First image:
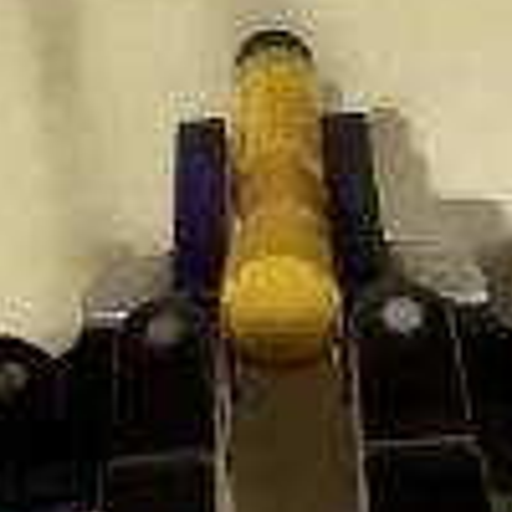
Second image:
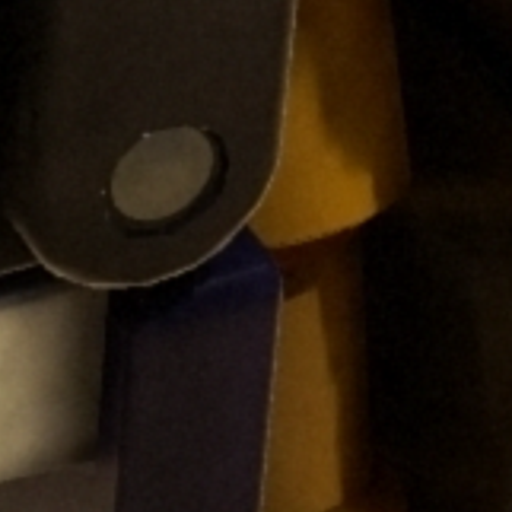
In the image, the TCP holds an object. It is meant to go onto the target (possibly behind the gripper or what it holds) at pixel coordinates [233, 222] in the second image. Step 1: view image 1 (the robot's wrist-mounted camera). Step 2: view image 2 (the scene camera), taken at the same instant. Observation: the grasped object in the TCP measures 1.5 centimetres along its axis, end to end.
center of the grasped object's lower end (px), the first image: (279, 269)
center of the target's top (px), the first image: (284, 239)
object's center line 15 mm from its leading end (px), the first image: (280, 316)
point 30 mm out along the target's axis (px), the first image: (291, 373)
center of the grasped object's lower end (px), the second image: (243, 204)
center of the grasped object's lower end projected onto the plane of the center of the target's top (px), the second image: (246, 251)
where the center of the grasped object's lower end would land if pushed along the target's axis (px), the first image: (279, 260)
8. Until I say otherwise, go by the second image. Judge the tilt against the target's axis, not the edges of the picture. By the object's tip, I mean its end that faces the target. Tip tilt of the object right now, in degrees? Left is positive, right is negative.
-4.0°
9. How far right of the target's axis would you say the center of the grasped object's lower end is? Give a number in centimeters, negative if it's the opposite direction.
0.05
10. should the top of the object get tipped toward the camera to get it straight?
yes
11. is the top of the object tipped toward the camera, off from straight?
no
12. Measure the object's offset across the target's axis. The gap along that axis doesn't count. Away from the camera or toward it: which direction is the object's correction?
Away from the camera.
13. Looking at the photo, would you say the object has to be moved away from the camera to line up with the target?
Yes
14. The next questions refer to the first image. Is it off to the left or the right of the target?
left
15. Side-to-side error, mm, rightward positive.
-0.8 mm
